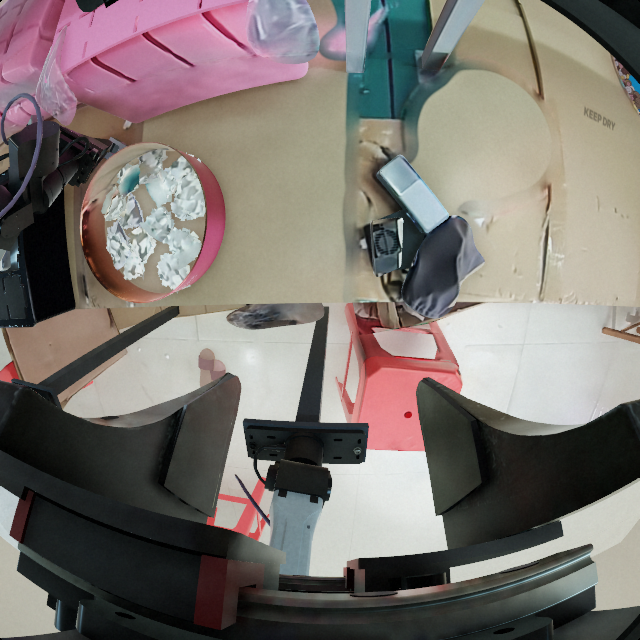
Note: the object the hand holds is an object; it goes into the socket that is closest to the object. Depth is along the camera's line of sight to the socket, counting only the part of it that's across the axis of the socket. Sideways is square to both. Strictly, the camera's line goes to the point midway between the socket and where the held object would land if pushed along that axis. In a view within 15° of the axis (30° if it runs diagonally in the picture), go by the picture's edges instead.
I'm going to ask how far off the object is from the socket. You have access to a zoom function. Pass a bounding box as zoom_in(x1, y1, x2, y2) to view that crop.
zoom_in(60, 110, 160, 210)
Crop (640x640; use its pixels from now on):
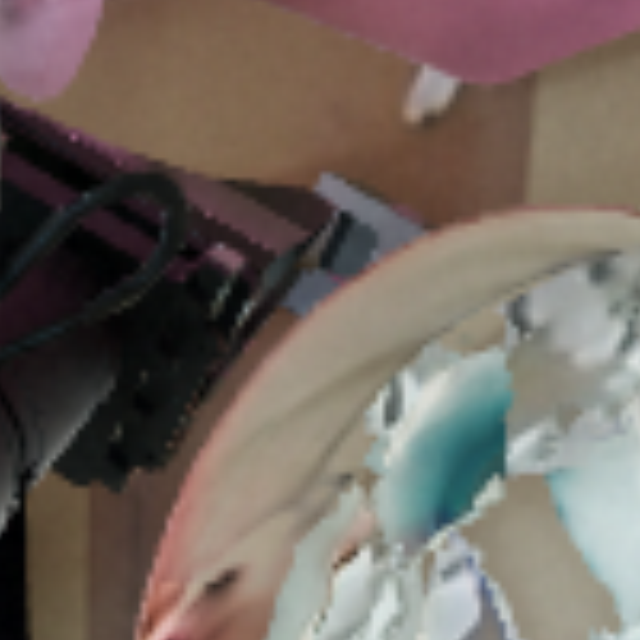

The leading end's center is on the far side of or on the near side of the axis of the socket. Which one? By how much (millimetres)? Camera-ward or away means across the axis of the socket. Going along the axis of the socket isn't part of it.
Can't tell exactly from this view: somewhere between 12 mm to the near side and 1 mm to the far side. I'd look again from closer, or from another side.

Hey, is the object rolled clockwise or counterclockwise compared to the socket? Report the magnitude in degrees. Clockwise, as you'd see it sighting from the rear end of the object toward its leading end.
Hard to tell from this view: probably between 24 deg clockwise and 7 deg counterclockwise. A closer look or another angle would help.

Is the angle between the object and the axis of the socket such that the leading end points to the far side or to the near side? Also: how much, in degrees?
Unclear from this view: somewhere between 25 deg to the near side and 8 deg to the far side. I'd look again from closer, or from another side.

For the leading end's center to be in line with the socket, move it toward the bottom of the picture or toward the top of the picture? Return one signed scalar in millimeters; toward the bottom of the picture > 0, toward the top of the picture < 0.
2

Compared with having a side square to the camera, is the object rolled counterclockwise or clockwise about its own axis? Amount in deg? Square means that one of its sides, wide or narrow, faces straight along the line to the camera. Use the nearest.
Unclear from this view: probably between 28 deg clockwise and 3 deg counterclockwise. A closer look or another angle would help.

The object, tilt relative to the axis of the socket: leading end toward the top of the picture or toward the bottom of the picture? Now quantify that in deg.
Unclear from this view: probably between 7 deg up and 26 deg down. A closer look or another angle would help.

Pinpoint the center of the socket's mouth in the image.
(346, 250)

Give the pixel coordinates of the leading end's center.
(306, 232)

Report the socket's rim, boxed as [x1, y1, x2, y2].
[311, 208, 383, 292]

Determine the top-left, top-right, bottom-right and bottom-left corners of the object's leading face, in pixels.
(301, 190), (342, 216), (312, 274), (271, 248)

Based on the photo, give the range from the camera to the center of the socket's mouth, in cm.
69.1 cm

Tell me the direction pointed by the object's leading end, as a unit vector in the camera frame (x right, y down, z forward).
[0.06, -0.30, 0.95]

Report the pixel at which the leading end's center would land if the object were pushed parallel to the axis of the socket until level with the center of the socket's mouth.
(355, 245)

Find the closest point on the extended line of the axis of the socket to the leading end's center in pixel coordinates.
(297, 237)
